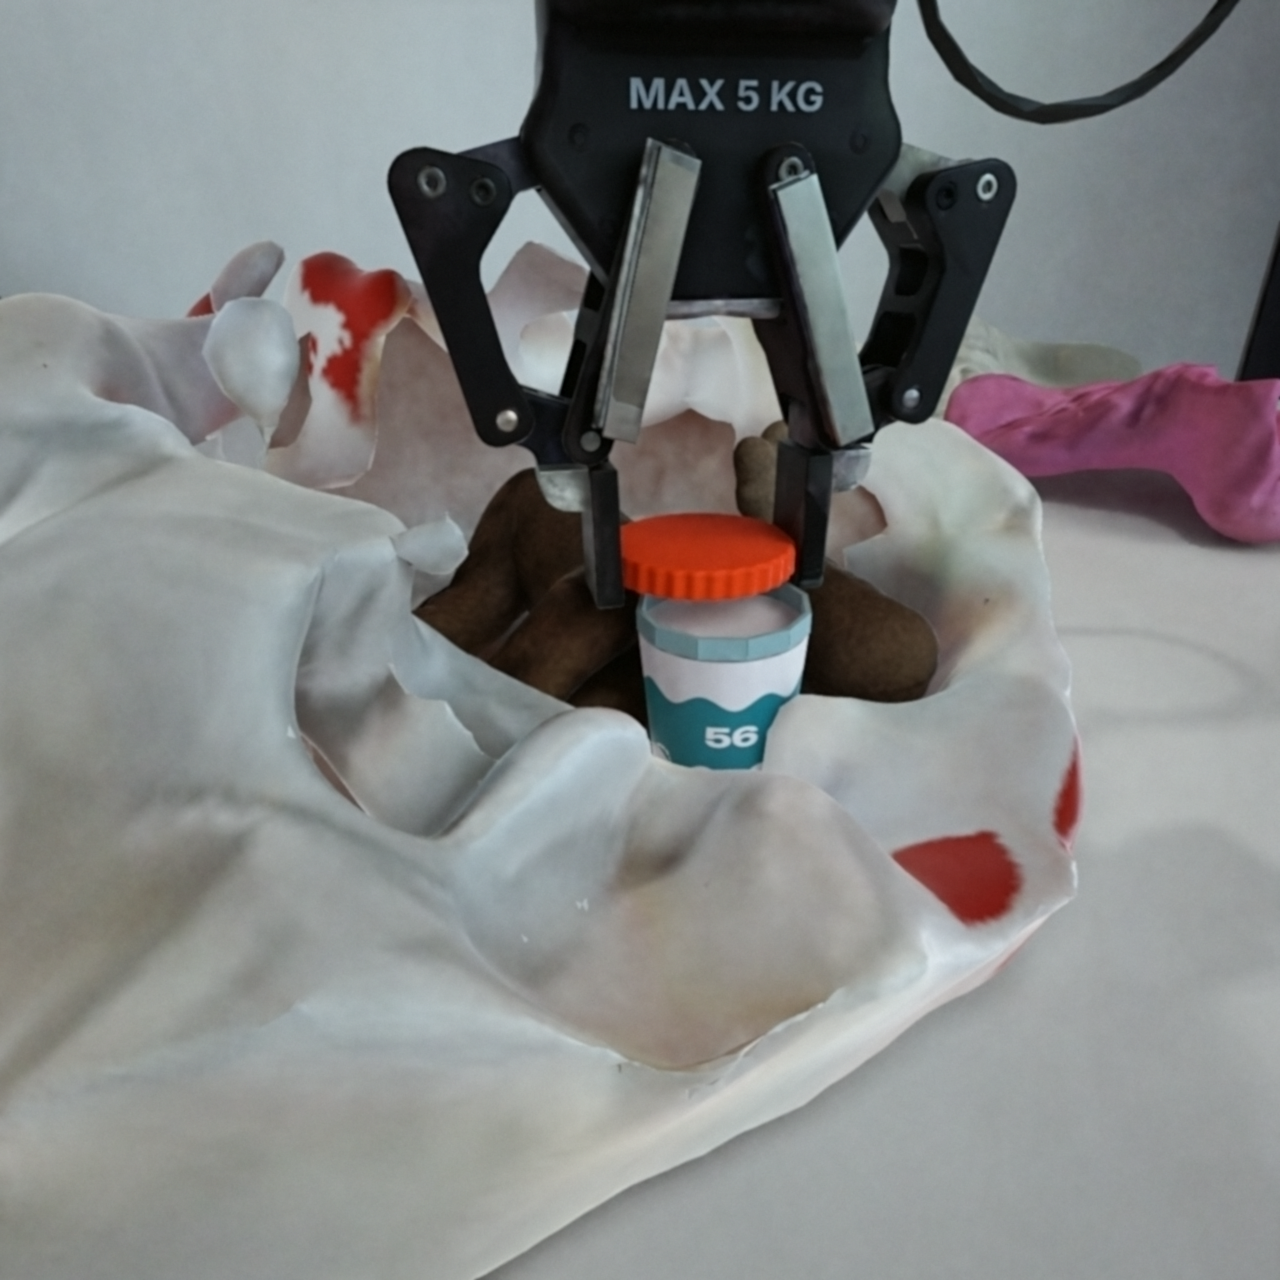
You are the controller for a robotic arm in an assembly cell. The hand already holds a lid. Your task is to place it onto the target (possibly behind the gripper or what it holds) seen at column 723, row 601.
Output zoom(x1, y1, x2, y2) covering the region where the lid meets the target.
zoom(550, 370, 920, 740)
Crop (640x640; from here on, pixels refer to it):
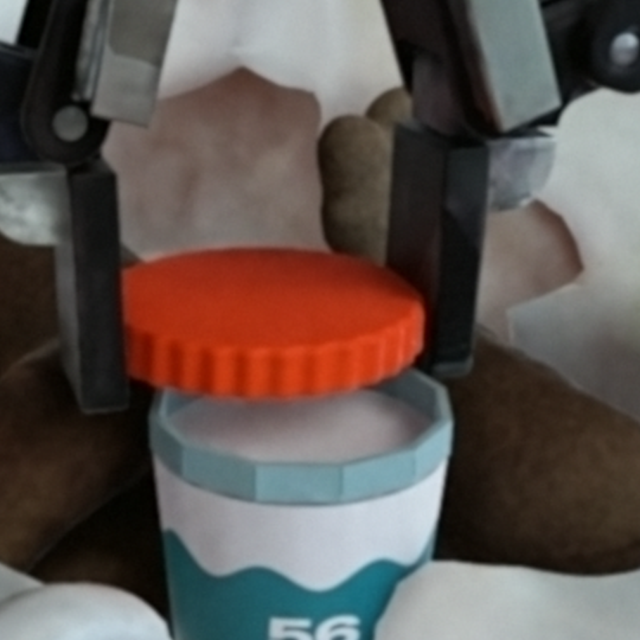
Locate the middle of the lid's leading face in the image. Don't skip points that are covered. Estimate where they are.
[257, 338]
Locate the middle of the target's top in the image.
[299, 400]
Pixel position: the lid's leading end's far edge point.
[260, 287]
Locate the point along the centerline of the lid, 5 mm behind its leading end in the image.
[258, 309]
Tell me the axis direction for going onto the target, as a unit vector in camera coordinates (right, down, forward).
[0.03, 0.90, 0.44]
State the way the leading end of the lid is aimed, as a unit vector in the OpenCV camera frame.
[0.02, 0.90, 0.43]
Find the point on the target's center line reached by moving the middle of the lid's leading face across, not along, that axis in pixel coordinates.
[299, 375]
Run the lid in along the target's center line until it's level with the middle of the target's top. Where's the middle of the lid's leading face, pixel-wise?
[257, 363]
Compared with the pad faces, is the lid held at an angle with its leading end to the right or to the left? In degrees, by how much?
0°
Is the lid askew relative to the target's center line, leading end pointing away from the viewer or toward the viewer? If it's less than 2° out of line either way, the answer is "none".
none
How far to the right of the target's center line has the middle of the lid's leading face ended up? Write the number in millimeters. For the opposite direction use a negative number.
-7
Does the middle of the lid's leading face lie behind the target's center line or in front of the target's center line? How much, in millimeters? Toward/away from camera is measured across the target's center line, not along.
15 mm behind
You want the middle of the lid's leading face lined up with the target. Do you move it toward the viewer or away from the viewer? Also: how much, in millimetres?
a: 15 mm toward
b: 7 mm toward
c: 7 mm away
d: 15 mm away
a
